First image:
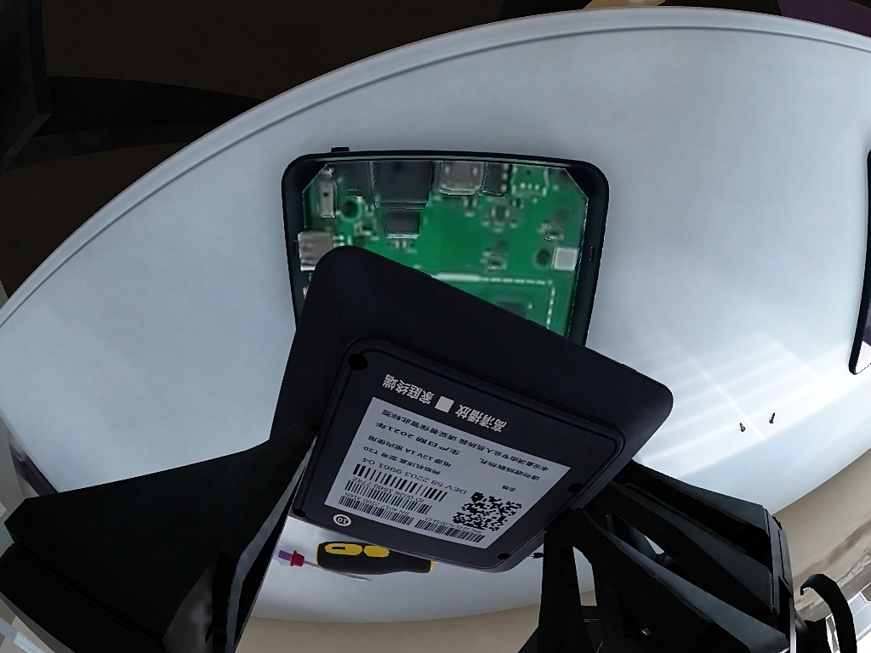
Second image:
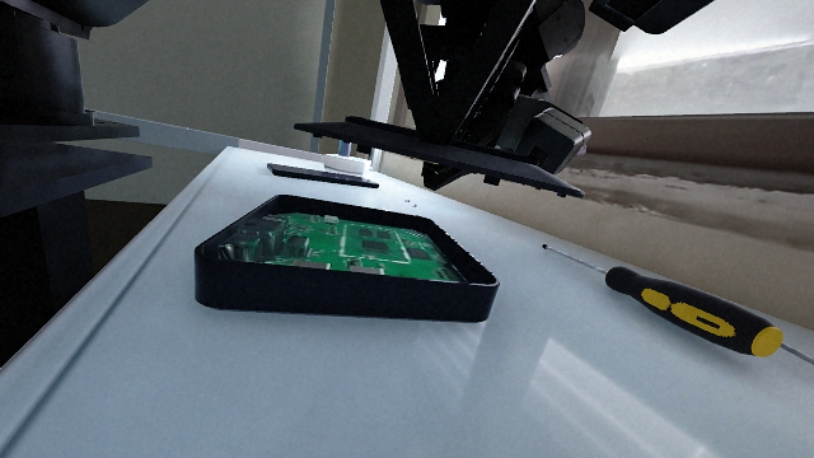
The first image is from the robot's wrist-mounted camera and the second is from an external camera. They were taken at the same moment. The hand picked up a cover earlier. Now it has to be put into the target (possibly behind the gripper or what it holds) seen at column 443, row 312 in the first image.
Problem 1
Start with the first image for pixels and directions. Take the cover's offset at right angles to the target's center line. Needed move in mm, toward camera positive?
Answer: 33 mm
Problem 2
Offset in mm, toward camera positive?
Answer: -33 mm
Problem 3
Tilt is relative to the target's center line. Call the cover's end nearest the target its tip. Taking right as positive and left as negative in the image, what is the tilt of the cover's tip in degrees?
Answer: 2°
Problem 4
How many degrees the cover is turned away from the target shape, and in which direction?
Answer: 23° clockwise
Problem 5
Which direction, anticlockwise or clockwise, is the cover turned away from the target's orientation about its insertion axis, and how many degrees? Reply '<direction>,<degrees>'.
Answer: clockwise,23
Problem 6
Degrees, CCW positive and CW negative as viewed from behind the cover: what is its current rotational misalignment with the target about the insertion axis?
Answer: -23°
